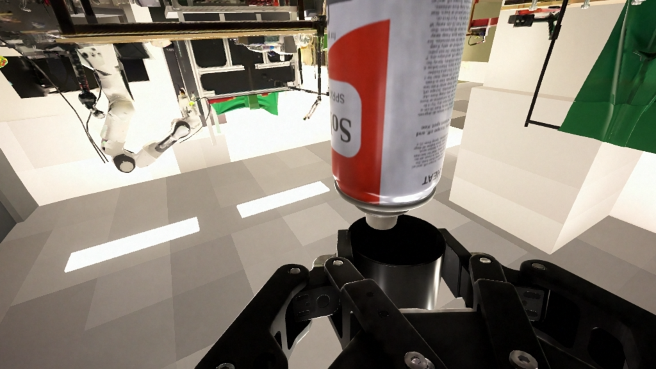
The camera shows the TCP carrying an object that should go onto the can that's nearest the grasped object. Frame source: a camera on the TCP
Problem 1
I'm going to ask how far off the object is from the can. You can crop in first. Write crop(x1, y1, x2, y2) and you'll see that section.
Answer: crop(330, 200, 460, 330)
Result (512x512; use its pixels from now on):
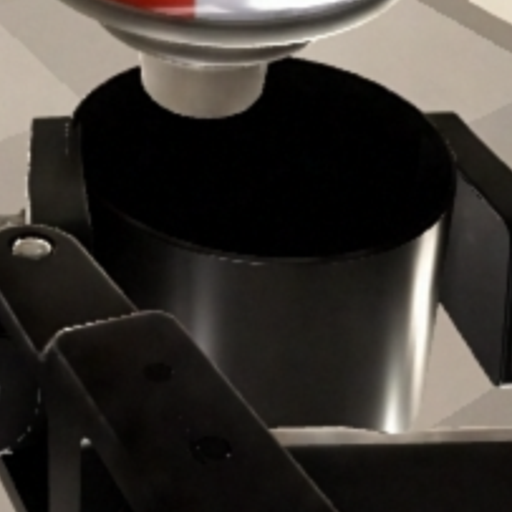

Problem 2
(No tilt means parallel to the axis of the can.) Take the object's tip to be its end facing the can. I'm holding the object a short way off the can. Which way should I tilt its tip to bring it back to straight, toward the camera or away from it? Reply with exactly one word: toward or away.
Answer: toward

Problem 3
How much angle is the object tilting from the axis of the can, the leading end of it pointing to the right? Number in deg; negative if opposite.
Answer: -2

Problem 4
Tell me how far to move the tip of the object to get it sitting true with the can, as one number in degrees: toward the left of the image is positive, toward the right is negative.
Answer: -2°

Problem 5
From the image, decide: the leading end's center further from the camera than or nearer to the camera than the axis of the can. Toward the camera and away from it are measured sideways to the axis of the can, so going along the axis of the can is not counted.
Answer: Nearer

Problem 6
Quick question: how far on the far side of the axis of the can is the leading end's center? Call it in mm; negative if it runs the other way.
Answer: -2.9

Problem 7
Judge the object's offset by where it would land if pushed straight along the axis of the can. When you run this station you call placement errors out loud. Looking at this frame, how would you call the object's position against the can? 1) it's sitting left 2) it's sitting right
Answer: 2

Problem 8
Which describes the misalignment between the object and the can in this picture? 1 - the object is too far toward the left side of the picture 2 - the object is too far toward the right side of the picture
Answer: 2

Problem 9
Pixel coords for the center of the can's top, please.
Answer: (201, 84)

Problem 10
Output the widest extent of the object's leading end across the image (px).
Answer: 394 px

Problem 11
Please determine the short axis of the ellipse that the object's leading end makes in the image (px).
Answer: 208 px

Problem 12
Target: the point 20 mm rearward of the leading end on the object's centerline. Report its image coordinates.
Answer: (247, 256)

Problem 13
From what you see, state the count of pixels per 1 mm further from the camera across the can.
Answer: 4.2

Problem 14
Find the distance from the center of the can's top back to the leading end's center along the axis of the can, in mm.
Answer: 6.2 mm

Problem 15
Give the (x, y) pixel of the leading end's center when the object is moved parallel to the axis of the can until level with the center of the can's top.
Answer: (257, 103)
